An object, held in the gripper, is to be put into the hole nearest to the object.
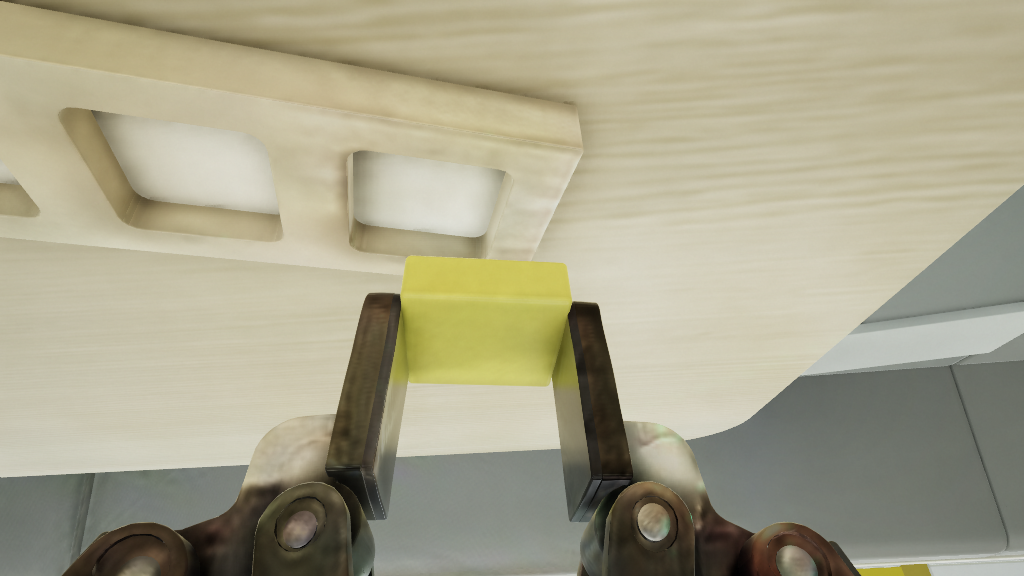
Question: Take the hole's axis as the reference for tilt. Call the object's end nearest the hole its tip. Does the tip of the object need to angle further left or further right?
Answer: Further left
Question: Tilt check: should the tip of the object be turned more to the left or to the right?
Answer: left
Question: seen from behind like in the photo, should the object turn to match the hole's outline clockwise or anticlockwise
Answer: clockwise
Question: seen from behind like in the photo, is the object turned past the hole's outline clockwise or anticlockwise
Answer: anticlockwise
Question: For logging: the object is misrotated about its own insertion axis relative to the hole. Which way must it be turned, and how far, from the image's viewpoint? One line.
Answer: clockwise 8 degrees
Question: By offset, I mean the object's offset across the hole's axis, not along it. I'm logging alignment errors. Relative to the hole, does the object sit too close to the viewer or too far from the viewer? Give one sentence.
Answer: It sits too far from the viewer.
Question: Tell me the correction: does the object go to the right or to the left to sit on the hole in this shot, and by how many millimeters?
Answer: To the left, 13.4 millimeters
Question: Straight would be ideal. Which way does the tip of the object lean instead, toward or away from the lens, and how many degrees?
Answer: Away from the lens, 11°
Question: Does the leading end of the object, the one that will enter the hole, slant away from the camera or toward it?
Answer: away
